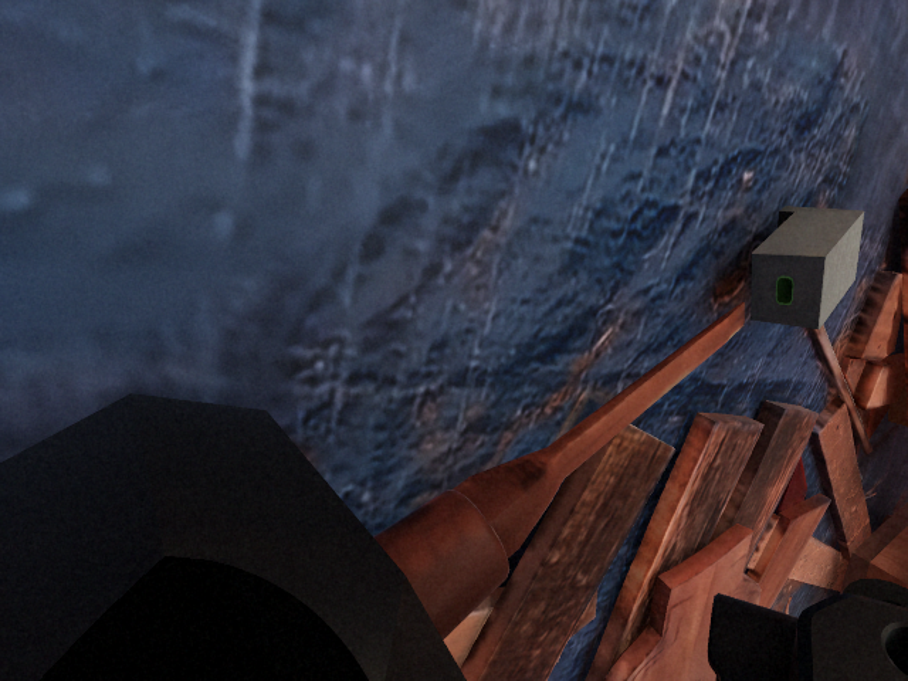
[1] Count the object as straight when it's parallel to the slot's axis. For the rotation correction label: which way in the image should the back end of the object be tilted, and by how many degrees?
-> Right, 6.7°
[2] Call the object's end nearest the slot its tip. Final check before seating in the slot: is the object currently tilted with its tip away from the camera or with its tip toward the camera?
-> It is tilted with its tip 4.9° toward the camera.
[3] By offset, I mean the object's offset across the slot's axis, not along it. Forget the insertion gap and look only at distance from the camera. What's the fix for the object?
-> Move it away from the camera.
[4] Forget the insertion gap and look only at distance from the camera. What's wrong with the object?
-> Too close to the camera.
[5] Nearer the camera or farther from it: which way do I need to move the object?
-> Farther from it.
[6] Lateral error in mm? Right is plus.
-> -5.6 mm
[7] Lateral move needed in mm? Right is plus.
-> 5.6 mm
